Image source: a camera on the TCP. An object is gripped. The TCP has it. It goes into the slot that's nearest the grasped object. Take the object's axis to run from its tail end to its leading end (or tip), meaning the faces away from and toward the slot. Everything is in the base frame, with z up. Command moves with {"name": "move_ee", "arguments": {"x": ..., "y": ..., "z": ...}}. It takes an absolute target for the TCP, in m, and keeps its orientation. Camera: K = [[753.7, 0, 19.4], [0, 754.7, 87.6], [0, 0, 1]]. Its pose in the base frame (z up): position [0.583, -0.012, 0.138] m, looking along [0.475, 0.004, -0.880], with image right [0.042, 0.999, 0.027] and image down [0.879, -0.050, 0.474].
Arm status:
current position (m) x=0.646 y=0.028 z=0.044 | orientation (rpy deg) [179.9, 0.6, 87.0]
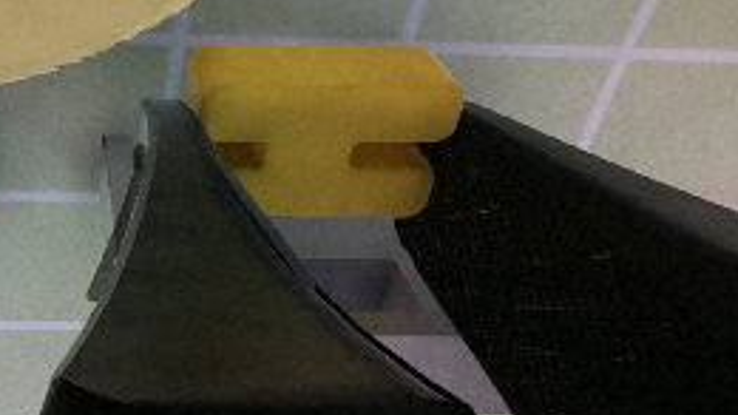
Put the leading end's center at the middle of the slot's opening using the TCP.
{"name": "move_ee", "arguments": {"x": 0.665, "y": 0.032, "z": 0.043}}
